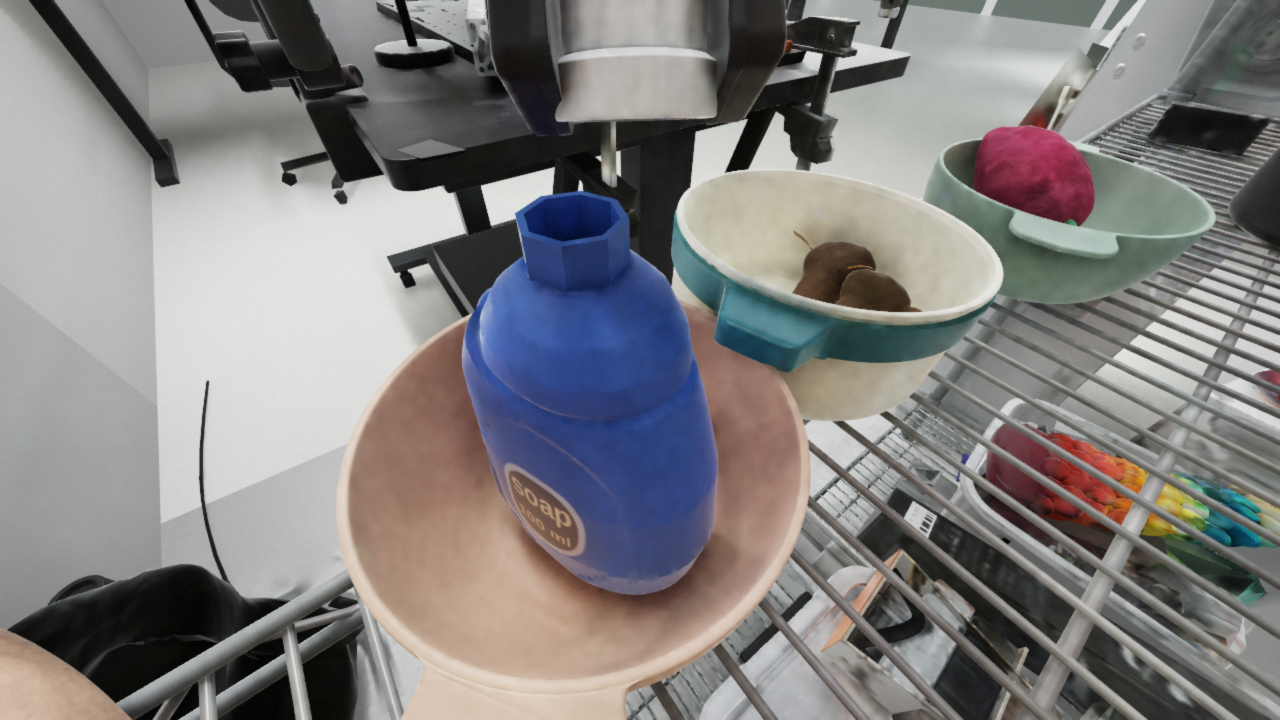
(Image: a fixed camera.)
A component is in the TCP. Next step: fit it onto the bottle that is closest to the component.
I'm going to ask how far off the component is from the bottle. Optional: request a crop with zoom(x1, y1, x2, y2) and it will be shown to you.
zoom(450, 0, 800, 350)
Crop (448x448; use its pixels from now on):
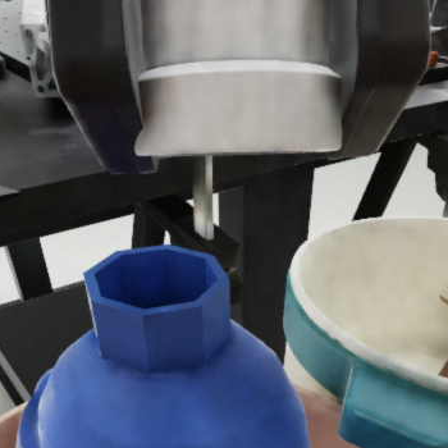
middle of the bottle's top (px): (156, 275)
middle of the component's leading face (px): (237, 153)
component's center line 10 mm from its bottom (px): (235, 50)
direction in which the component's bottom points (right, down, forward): [0.02, 0.88, 0.47]
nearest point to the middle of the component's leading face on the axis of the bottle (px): (143, 162)
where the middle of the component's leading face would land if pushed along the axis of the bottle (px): (237, 264)
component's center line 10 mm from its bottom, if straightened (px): (238, 51)
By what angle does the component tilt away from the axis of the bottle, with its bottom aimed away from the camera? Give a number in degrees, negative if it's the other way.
-18
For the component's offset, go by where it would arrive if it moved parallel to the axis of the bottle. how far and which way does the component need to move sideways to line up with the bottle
11 mm left
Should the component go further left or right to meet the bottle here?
left
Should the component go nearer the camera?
Yes
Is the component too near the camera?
No
